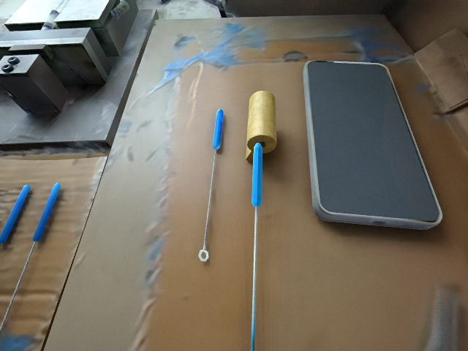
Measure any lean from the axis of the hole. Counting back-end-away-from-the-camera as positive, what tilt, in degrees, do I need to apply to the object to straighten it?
-3 degrees

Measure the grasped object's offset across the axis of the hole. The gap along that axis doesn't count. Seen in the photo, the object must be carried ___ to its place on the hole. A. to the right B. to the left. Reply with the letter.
A

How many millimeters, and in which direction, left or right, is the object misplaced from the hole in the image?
2.4 mm, left

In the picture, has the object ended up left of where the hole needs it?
Yes

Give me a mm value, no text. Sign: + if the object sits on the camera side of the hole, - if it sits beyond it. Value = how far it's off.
6.4

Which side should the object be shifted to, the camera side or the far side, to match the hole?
The far side, 6.4 mm.
